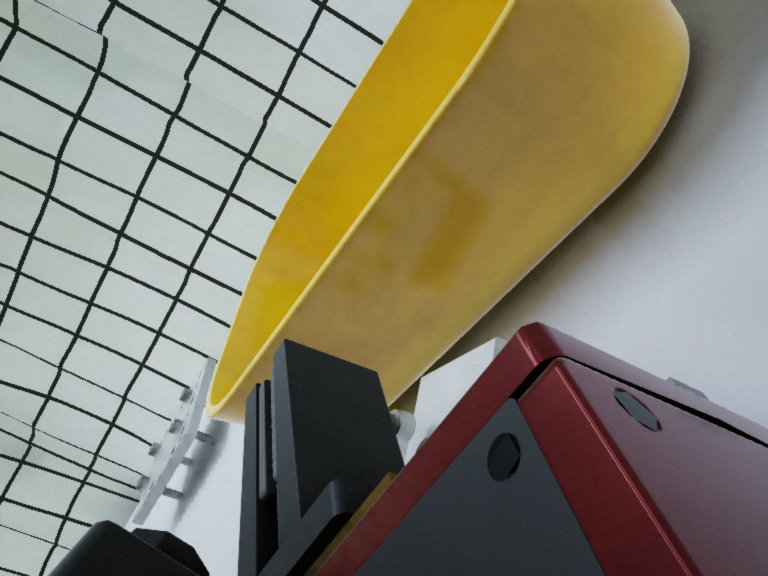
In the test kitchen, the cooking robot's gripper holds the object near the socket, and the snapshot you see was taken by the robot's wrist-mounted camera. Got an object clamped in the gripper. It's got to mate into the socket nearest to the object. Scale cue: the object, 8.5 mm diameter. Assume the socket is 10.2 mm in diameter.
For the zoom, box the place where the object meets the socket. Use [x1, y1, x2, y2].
[370, 380, 480, 490]
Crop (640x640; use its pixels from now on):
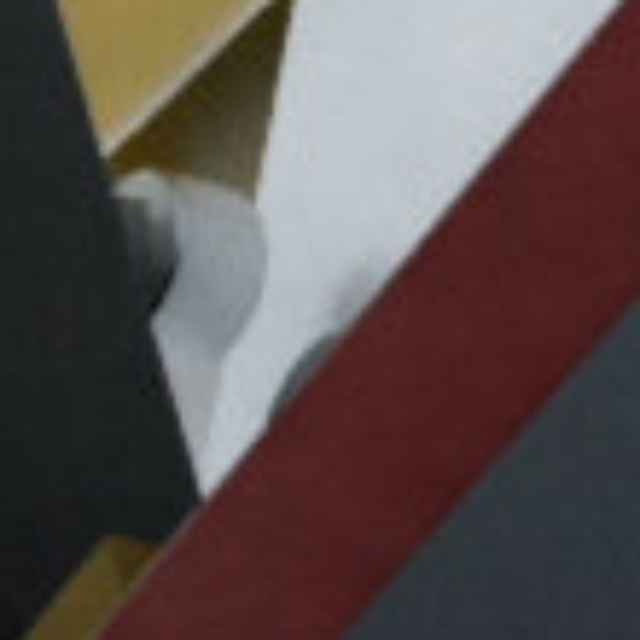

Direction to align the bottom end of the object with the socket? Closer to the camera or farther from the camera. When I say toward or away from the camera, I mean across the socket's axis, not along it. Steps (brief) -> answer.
Leading end at (220, 279), socket at (313, 431)
Gap along the axis ≈ 6.7 mm
Pushed straight in, it lands at (333, 328)
Its miss has a component of 18.7 px farther from the camera
Scale that way ≈ 9.7 px/mm
Offset = 18.7 / 9.7 = 1.9 mm
Answer: Closer

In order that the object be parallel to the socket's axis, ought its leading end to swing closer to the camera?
Yes

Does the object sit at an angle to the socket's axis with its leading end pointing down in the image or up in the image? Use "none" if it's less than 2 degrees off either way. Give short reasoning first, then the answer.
Leading end at (220, 279)
10 mm back along its center line: (50, 228)
If it were straight, that would be at (48, 203)
The difference has a component of 22.3 px down in the image
At about 21.31 px/mm, that's 22.3 / 21.31 = 1.0 mm
Its back end leans asin(1.0 / 10) = 6° that way, so its leading end points up in the image
Answer: Up
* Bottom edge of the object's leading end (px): (194, 364)
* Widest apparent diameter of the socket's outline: 215 px
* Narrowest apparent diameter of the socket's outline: 100 px
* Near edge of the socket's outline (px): (360, 453)
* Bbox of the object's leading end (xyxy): [171, 194, 272, 366]
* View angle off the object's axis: 57 degrees
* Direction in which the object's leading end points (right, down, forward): [0.83, 0.35, 0.44]
